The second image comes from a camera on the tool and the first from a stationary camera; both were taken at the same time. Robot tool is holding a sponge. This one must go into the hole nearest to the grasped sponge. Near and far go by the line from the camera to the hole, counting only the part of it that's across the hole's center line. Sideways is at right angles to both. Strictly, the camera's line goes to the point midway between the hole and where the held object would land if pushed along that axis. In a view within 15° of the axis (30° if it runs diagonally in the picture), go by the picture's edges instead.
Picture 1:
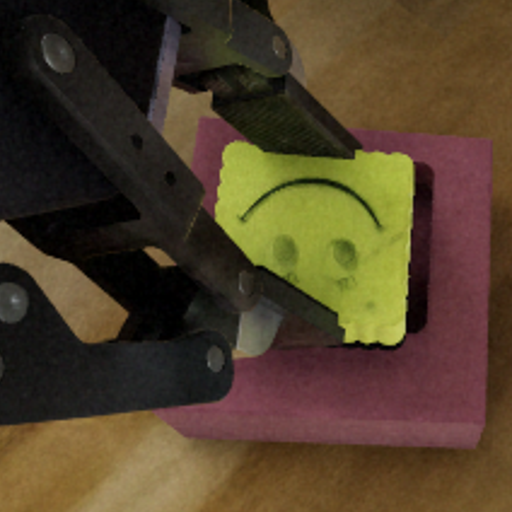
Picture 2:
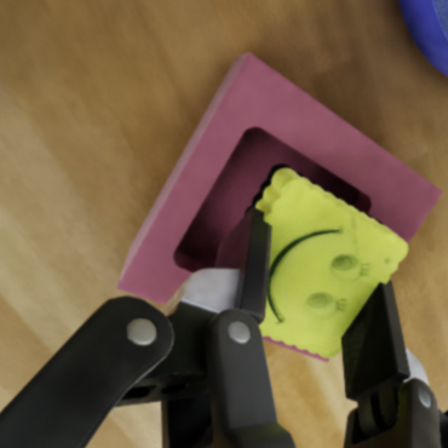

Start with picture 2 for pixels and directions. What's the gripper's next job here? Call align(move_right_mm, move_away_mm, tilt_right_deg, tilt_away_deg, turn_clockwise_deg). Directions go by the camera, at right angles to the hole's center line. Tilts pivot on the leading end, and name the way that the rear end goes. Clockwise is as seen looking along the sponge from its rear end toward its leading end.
align(-2.3, -9.8, 0, -1, 0)
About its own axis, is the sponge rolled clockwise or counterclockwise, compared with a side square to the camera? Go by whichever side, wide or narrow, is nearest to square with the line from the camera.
Counterclockwise
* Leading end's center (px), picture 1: (320,263)
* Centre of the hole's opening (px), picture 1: (335,239)
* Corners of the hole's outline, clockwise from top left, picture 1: (248,149), (435,163), (426,335), (223,324)
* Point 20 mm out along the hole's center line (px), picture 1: (328,208)
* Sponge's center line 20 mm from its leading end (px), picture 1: (312,233)
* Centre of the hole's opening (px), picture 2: (278,229)
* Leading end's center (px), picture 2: (298,251)
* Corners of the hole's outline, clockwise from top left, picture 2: (250,121), (376,200), (300,316), (167,262)
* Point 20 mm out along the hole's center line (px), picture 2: (290,251)
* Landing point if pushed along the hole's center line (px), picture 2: (295,247)
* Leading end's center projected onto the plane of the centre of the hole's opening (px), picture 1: (321,269)
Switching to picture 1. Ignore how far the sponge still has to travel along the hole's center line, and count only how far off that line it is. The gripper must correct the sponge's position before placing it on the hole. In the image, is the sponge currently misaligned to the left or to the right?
To the left
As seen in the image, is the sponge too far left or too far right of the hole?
Too far left
